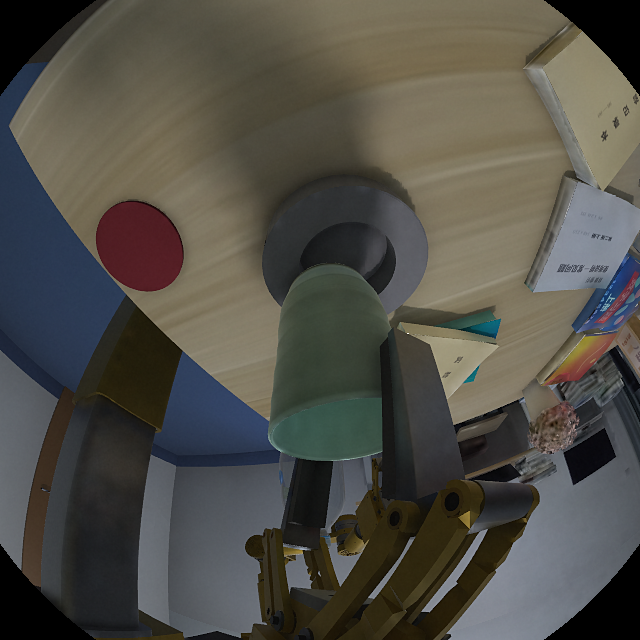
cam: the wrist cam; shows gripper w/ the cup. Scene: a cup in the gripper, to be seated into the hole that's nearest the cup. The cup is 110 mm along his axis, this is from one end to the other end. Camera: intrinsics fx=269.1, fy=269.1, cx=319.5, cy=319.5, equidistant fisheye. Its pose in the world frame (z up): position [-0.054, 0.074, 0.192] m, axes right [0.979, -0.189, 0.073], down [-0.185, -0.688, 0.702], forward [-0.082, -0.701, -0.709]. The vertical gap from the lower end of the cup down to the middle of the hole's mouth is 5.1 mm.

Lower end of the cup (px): (328, 296)
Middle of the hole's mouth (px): (348, 268)
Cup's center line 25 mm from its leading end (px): (331, 319)
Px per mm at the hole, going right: 1.4
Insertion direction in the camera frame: [-0.07, -0.70, 0.71]
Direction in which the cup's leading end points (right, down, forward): [-0.06, -0.69, 0.72]
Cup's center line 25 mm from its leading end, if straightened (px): (331, 319)
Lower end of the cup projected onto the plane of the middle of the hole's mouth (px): (327, 292)
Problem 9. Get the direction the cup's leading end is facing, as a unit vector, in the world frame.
[0.00, -0.02, -1.00]
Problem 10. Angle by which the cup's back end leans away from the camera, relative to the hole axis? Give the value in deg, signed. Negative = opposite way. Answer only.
-1
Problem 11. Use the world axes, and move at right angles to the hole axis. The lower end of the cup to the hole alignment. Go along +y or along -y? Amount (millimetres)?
18.1 mm +y
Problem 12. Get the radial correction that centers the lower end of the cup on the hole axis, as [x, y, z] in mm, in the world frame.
[18.7, 18.1, 0.0]
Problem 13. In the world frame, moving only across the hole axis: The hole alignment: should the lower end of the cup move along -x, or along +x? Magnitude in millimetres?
18.7 mm +x
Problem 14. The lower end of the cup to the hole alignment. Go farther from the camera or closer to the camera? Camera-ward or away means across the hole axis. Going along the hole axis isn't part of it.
Closer
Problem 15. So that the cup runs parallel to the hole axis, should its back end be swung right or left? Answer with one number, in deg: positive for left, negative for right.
0
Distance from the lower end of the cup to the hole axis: 26.0 mm
